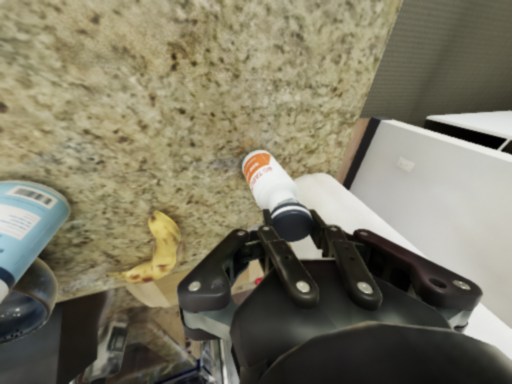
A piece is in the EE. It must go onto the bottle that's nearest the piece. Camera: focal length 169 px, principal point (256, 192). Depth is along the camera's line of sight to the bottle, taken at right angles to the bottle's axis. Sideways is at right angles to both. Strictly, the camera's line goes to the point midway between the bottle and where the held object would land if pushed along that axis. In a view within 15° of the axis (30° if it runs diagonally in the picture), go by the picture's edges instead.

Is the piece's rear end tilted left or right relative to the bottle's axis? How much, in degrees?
left, 14°

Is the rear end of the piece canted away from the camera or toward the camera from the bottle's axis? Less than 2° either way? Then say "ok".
toward

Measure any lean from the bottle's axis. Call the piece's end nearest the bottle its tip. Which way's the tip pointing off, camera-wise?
Away from the camera.

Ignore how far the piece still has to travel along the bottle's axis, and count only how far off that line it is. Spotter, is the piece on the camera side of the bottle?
Yes

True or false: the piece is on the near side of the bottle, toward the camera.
True

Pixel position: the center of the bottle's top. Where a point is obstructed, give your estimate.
(286, 209)

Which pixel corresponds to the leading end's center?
(289, 217)

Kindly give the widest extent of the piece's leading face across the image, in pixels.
41 px

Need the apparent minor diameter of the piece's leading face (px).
29 px

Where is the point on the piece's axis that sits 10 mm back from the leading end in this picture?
(291, 225)

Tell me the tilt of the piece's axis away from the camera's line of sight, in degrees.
46°

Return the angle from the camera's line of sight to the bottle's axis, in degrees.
51°

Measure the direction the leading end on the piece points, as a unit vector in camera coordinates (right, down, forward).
[0.00, -0.59, 0.81]

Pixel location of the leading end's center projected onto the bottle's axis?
(292, 220)

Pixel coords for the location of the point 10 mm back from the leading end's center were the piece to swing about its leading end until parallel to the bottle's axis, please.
(294, 225)

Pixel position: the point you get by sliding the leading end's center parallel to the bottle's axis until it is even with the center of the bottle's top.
(282, 207)
